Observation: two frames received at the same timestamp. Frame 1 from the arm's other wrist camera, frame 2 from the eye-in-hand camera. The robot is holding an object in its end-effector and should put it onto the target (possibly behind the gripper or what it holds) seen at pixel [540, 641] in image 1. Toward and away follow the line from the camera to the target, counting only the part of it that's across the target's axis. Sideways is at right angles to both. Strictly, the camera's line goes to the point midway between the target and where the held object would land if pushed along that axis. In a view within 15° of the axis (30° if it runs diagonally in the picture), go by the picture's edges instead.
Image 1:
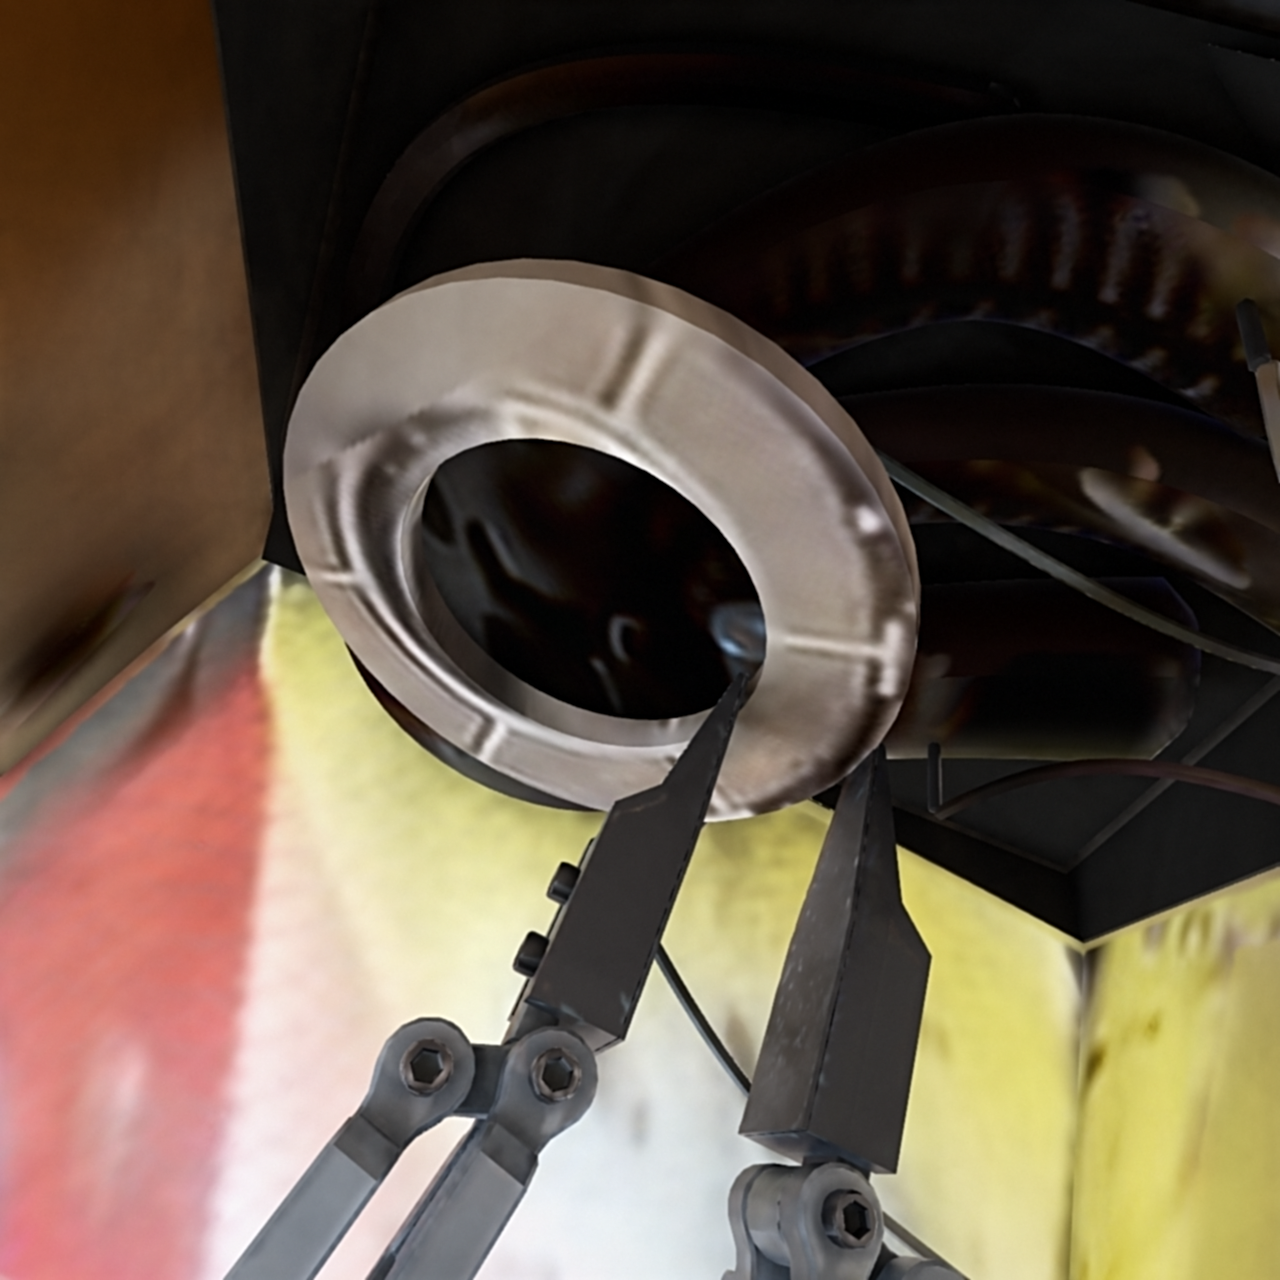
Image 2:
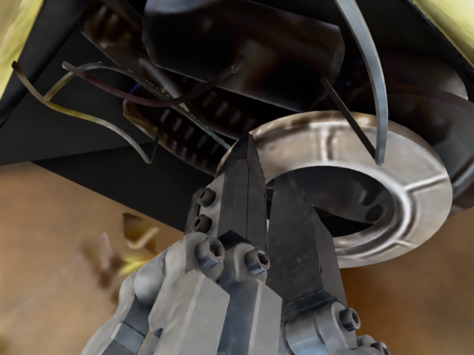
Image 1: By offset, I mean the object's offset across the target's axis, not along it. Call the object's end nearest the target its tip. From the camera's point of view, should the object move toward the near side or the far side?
Toward the far side.

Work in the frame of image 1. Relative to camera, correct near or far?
Far

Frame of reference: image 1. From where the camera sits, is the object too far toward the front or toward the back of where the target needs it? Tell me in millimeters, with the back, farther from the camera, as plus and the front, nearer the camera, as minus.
-25.1 mm

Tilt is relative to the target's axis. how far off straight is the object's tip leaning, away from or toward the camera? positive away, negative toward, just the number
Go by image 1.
-11.0°

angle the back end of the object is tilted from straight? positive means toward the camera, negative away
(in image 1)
-11.0°

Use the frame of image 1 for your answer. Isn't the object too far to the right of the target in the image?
Yes

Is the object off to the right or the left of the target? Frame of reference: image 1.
It's off to the right.
